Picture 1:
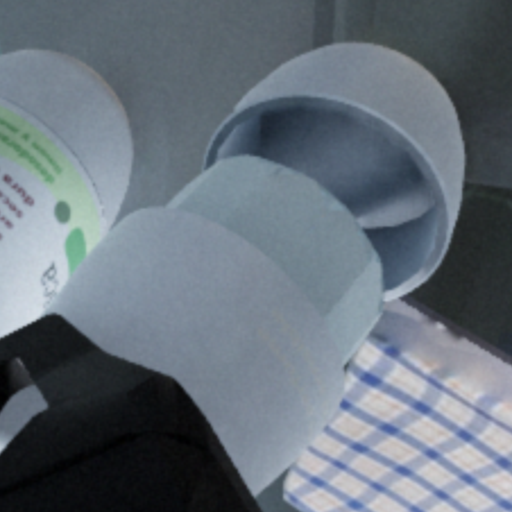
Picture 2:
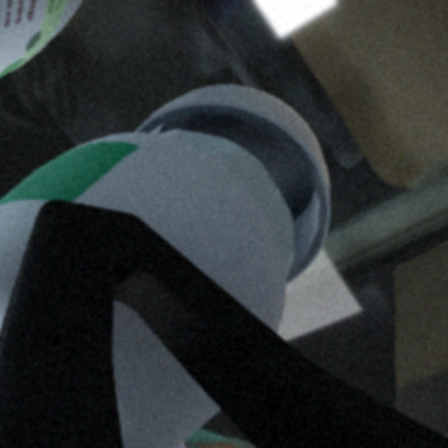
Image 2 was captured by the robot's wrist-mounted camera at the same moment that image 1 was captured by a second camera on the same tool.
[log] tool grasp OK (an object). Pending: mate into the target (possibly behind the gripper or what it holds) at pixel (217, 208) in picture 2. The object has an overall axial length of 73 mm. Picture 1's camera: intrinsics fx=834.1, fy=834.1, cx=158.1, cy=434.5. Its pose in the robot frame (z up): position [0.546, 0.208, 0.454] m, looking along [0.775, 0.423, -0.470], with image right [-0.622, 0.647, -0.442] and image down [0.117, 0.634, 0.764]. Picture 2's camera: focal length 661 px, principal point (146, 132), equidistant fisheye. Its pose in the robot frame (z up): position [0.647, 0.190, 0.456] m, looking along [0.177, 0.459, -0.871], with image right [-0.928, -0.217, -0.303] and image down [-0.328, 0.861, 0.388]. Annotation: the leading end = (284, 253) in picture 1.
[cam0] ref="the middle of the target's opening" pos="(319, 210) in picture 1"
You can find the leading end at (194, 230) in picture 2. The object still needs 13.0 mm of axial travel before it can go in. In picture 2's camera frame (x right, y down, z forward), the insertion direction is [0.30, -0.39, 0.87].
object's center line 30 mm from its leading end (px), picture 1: (195, 355)
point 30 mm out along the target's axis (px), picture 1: (263, 312)
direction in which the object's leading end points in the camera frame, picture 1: [0.62, -0.71, 0.34]
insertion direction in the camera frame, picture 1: [0.44, -0.76, 0.47]
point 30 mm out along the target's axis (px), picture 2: (184, 281)
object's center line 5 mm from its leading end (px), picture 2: (185, 239)
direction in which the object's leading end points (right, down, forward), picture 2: [0.46, -0.23, 0.86]
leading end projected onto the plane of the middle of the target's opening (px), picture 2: (207, 202)
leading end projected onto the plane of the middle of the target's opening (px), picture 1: (308, 212)
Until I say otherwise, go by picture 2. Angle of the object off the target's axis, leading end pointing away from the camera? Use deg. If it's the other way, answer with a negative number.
4
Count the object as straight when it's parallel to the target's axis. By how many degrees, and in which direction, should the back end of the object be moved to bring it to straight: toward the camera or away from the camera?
4°, away from the camera
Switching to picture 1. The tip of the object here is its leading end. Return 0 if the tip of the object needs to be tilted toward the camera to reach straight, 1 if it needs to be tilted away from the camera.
1
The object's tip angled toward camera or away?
toward
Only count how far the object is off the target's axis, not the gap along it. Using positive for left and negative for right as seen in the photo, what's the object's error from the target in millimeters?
+1.9 mm
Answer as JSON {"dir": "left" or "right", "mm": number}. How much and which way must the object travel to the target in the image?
{"dir": "right", "mm": 1.9}
